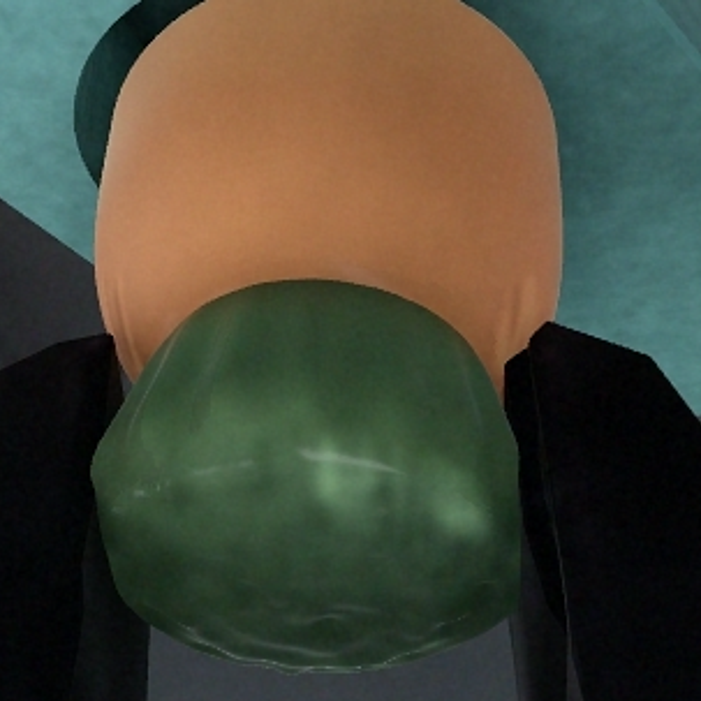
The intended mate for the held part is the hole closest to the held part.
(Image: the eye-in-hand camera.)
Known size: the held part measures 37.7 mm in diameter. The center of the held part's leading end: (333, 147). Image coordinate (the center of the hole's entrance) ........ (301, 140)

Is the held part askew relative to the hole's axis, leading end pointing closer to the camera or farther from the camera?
Farther
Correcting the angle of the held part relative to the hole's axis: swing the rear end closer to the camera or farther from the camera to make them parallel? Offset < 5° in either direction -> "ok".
ok
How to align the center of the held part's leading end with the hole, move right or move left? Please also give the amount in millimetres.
2.9 mm left
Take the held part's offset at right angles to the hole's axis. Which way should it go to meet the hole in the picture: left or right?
Left
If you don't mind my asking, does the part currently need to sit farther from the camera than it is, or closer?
farther
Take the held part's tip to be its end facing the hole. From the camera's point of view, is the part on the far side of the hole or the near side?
The near side
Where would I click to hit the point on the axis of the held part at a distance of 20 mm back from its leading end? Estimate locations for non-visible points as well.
(322, 329)
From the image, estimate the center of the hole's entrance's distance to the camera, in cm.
14.2 cm
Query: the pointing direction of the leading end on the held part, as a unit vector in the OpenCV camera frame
[0.08, -0.80, 0.59]
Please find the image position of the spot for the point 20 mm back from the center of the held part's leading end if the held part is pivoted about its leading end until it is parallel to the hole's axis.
(322, 336)
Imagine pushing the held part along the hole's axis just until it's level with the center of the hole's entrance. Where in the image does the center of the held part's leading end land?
(336, 107)
